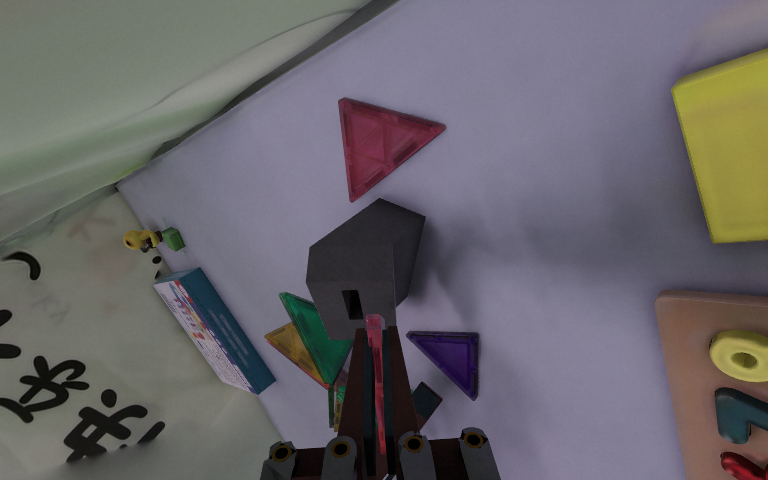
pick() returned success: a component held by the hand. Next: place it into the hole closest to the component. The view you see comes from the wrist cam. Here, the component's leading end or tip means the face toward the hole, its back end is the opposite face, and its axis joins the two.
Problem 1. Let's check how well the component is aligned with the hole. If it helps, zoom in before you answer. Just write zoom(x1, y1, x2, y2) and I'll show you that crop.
zoom(260, 240, 490, 470)
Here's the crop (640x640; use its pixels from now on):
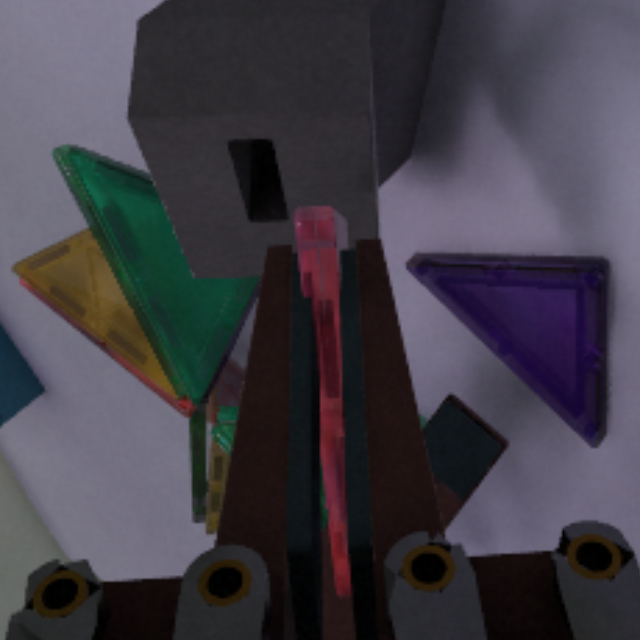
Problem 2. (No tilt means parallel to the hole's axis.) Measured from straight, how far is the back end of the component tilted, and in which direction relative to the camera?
23°, toward the camera
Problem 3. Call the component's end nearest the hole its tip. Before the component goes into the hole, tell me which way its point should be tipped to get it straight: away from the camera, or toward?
Toward
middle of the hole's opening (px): (260, 183)
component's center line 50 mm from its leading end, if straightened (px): (333, 471)
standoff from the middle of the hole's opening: 9.8 mm
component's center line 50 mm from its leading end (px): (335, 421)
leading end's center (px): (332, 220)
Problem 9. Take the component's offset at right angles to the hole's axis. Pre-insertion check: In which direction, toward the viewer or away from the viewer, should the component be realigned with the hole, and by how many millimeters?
Away from the viewer, 2.9 mm
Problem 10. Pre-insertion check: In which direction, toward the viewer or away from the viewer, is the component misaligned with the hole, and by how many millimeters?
Toward the viewer, 2.9 mm
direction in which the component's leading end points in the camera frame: [-0.02, -0.54, 0.84]
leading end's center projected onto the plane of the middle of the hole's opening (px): (332, 178)
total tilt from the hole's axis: 23°
